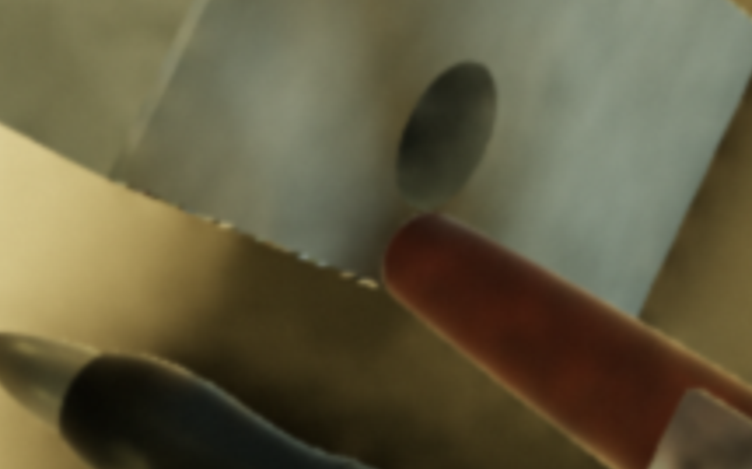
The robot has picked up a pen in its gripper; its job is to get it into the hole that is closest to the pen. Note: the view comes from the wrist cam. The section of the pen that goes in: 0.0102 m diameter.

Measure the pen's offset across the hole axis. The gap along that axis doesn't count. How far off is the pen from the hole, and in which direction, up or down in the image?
9.6 mm down
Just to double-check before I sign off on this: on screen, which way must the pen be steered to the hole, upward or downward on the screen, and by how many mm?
Upward, 9.6 mm
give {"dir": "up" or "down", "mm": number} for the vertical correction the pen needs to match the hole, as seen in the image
{"dir": "up", "mm": 9.6}
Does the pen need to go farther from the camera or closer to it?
Farther from the camera, by 2.9 mm.
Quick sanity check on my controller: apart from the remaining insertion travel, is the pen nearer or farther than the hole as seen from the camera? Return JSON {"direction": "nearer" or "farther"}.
{"direction": "nearer"}
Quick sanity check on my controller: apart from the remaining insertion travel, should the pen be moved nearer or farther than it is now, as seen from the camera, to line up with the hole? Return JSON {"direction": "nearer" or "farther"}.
{"direction": "farther"}
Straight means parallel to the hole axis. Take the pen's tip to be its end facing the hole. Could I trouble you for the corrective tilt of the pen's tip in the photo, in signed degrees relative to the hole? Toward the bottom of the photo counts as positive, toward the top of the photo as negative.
+5°
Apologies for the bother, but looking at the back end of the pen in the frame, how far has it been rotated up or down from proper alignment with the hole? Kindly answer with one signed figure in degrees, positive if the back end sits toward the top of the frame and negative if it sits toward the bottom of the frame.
-5°
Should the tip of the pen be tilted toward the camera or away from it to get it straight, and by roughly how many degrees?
Toward the camera, 13°
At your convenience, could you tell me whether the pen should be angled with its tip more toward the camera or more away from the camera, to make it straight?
Toward
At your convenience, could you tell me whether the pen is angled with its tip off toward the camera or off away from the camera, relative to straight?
Away
